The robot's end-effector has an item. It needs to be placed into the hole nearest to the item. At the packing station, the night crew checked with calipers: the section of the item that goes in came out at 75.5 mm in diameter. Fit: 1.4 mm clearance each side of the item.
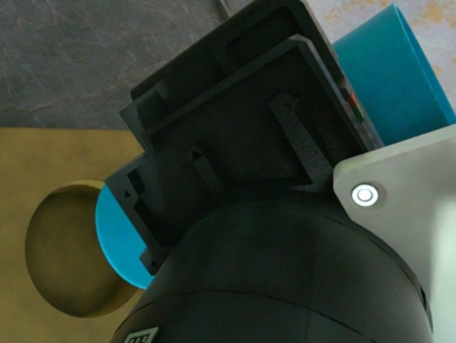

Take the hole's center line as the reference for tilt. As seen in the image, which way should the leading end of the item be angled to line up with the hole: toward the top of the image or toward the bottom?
top
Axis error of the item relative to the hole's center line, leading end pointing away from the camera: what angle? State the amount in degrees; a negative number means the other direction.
-5.2
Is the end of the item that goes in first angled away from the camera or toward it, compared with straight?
toward
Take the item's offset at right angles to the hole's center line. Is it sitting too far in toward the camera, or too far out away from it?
Too far out away from it
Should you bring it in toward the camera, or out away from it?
In toward the camera
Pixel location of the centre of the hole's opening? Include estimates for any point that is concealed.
[94, 244]
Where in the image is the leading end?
[149, 224]
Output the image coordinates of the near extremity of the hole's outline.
[27, 268]
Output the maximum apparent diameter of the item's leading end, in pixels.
126 px
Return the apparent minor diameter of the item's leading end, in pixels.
93 px
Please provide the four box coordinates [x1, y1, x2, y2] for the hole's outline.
[25, 179, 149, 317]
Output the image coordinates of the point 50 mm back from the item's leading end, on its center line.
[210, 200]
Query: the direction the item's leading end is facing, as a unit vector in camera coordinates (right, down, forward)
[-0.74, 0.37, 0.56]
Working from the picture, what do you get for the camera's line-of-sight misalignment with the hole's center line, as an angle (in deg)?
30.0°
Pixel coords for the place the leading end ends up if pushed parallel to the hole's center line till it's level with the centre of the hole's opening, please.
[132, 230]
